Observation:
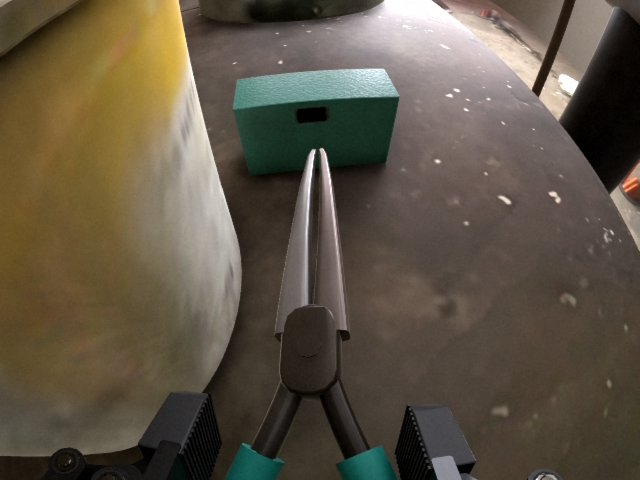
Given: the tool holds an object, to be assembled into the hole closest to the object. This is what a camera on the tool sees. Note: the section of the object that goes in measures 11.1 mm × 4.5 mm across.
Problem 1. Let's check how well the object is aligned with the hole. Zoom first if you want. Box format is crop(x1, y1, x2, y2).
crop(230, 60, 400, 230)
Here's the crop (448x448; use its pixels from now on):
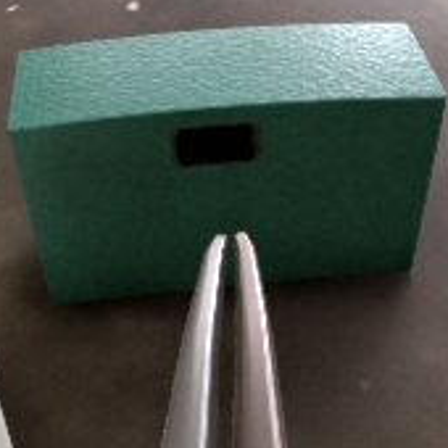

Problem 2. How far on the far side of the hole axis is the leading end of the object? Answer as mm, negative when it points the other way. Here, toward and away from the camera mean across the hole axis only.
-2.8

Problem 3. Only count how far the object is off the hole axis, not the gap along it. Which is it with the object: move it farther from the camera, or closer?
Move it farther from the camera, 2.8 mm.

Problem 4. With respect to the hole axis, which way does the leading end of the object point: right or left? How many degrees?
right, 6 degrees

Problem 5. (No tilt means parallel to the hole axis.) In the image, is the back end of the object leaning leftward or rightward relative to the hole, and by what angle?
Leftward, 6°

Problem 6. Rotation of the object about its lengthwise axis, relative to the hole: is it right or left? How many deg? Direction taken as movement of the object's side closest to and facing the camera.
left, 8 degrees

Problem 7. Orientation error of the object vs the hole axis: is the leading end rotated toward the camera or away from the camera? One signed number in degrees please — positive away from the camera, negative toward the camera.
10

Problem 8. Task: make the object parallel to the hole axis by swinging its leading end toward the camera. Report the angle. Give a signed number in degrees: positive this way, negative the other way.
10

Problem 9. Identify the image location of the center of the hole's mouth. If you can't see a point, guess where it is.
(216, 145)

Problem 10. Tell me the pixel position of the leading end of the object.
(230, 239)

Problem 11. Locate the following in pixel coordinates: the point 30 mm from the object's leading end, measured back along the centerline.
(228, 364)

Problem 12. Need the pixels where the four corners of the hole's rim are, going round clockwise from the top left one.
(174, 130), (257, 123), (256, 159), (177, 166)

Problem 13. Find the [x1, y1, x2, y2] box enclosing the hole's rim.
[174, 123, 257, 166]

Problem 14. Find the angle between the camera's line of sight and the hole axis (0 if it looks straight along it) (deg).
37 degrees

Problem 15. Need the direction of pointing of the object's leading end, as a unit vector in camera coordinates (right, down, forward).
[0.01, -0.77, 0.64]

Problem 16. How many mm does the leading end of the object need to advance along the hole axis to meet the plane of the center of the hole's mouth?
29.5 mm

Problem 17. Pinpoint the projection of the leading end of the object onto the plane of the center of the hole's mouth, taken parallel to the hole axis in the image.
(211, 134)
